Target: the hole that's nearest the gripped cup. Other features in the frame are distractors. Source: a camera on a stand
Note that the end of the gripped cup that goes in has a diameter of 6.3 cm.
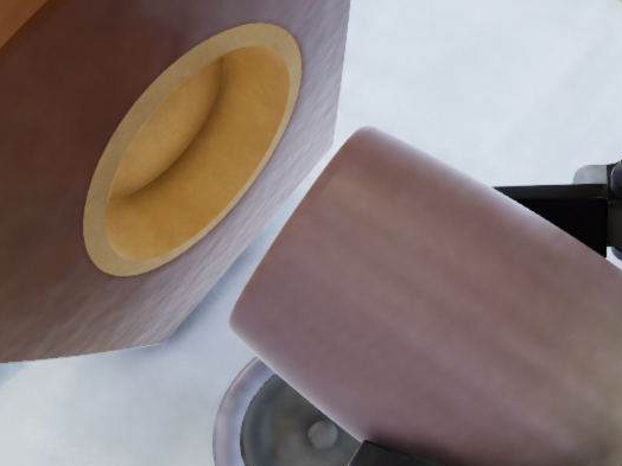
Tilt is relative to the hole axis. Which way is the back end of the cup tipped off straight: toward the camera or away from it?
The back end is tipped away from the camera.
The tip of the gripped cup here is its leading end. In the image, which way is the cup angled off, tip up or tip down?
Tip down
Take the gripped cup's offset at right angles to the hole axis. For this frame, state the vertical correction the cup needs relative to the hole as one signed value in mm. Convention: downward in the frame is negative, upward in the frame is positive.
-1.1 mm
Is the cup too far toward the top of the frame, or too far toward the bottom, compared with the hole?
Too far toward the top
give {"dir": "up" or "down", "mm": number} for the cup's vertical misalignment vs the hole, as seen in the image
{"dir": "up", "mm": 1.1}
